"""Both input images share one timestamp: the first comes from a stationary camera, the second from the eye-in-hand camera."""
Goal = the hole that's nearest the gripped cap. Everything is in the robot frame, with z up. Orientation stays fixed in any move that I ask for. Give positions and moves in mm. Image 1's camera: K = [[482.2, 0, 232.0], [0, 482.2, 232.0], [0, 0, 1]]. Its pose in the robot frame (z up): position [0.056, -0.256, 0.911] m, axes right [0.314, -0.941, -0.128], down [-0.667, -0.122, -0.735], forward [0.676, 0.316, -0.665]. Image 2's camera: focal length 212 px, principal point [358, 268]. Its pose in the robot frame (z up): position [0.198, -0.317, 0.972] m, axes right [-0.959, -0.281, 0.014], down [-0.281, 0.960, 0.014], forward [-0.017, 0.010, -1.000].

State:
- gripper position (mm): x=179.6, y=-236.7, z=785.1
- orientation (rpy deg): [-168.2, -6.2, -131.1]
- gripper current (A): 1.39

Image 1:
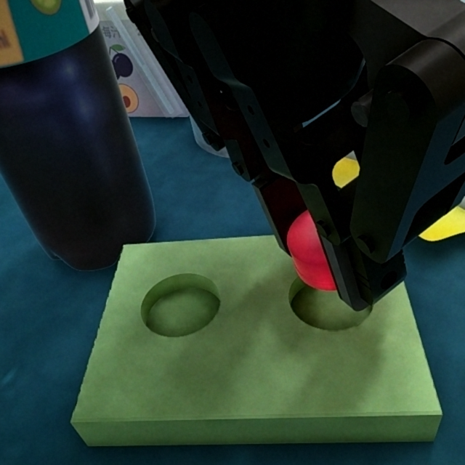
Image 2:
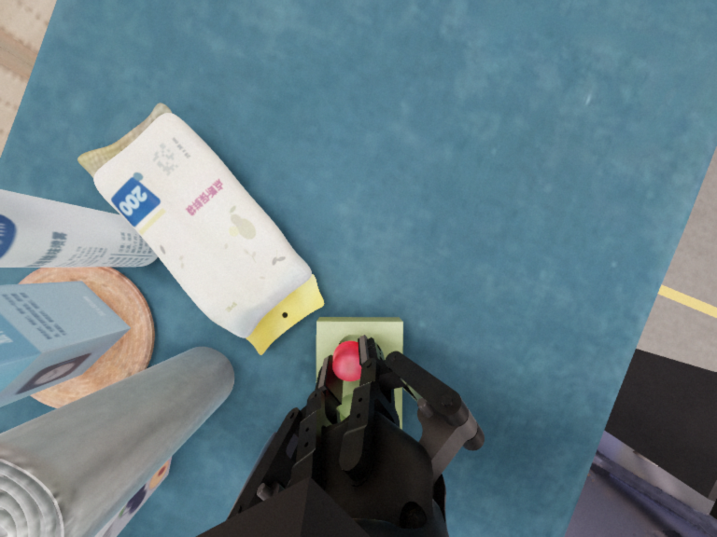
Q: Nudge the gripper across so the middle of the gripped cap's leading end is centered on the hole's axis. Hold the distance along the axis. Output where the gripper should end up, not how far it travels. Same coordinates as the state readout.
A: x=175.9, y=-235.3, z=785.1
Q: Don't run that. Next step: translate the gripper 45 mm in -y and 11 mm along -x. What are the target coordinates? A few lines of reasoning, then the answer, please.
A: Now at x=179.6, y=-236.7, z=785.1
Move by x=-11.0, y=-45.0, z=0.0
x: 179.6 - 11.0 = 168.6
y: -236.7 - 45.0 = -281.7
z: 785.1 + 0.0 = 785.1
Final answer: x=168.6, y=-281.7, z=785.1
